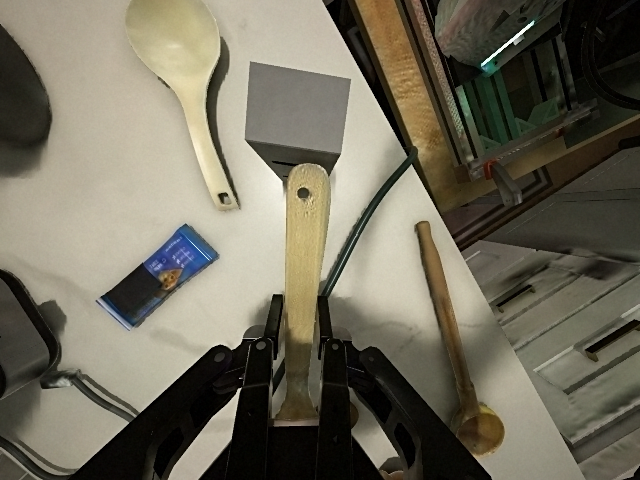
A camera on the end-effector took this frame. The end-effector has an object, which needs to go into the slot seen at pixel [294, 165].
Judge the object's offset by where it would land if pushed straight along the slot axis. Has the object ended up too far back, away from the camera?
No
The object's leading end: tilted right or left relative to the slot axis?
left
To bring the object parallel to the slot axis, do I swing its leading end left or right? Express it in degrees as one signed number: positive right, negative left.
4
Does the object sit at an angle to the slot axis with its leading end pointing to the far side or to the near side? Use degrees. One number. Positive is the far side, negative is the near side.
-8
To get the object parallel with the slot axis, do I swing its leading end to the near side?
no
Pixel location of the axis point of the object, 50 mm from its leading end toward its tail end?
(306, 241)
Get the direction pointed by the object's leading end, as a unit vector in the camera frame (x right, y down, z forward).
[0.07, -0.96, -0.28]
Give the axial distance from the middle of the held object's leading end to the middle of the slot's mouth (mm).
1.6 mm
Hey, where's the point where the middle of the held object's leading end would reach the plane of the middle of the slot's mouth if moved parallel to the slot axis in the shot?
(310, 160)
